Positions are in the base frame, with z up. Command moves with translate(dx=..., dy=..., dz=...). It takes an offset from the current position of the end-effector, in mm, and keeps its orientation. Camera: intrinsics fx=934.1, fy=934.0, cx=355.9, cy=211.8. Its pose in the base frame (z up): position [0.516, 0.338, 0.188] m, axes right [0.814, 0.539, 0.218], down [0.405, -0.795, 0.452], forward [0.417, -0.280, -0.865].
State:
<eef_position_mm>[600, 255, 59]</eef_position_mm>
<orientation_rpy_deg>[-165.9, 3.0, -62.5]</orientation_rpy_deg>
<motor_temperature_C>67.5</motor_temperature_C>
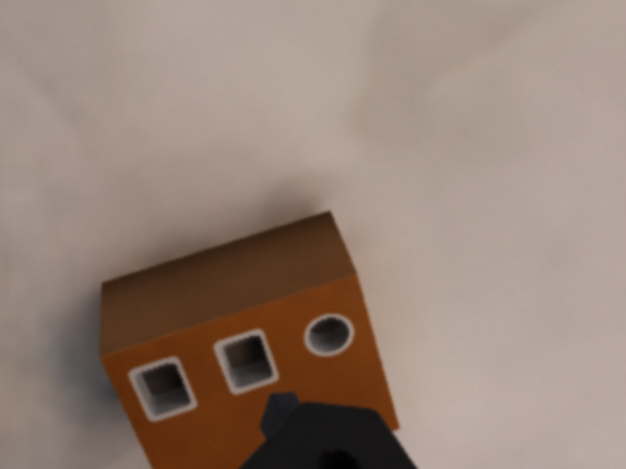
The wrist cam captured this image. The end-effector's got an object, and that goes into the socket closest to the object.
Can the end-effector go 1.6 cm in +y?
translate(dx=0, dy=16, dz=0)
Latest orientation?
[-165.9, 3.0, -62.5]
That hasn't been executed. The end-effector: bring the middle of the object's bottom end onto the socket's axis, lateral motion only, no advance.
translate(dx=-1, dy=-4, dz=0)
